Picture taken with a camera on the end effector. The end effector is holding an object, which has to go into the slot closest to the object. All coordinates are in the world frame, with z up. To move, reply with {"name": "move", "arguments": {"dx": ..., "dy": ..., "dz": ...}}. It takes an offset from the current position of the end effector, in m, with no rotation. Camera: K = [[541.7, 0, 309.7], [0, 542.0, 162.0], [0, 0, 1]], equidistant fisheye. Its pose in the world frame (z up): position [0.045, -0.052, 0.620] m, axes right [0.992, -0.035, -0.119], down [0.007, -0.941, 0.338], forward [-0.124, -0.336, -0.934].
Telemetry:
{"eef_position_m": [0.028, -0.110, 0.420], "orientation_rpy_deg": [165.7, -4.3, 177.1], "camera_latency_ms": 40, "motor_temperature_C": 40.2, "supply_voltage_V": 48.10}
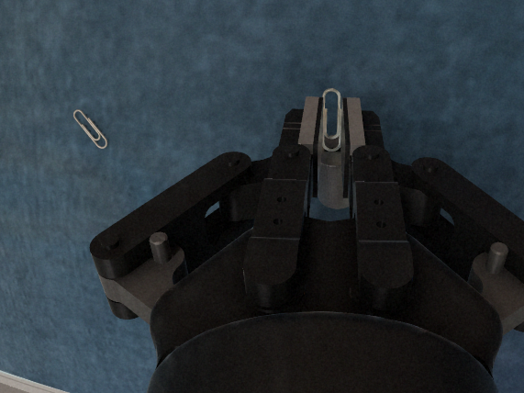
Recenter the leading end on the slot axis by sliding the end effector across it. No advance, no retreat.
{"name": "move", "arguments": {"dx": 0.001, "dy": 0.001, "dz": -0.001}}
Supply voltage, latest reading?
48.10 V
